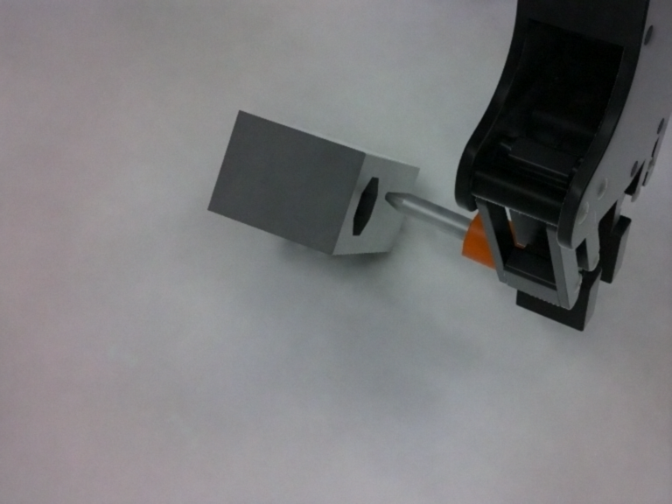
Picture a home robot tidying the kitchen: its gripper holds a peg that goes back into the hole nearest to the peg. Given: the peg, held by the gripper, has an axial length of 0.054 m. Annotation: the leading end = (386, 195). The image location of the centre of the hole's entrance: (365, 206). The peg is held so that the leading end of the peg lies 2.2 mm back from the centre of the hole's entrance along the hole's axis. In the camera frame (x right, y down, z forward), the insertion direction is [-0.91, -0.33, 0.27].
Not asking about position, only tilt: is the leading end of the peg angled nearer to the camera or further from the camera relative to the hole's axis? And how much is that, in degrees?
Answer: 4° further
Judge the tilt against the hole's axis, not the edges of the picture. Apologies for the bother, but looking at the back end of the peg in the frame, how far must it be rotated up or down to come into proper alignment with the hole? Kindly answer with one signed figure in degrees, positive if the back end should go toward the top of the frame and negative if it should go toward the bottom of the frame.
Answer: +4°
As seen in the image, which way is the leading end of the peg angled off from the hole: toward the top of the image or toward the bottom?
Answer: top
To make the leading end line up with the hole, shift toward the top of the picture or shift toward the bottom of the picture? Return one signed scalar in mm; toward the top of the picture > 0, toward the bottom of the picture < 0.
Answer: -4.6
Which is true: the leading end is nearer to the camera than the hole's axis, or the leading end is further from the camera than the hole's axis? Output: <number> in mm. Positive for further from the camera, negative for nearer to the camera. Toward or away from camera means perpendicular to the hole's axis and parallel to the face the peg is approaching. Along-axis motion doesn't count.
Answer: 8.1
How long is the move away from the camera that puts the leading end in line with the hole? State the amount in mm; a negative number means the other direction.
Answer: -8.1
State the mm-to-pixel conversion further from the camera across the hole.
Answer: 1.0
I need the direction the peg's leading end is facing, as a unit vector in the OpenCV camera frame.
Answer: [-0.86, -0.39, 0.32]
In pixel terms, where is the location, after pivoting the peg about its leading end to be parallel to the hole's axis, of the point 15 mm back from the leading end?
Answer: (437, 213)
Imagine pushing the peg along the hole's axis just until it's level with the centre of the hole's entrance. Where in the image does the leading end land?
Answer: (378, 192)
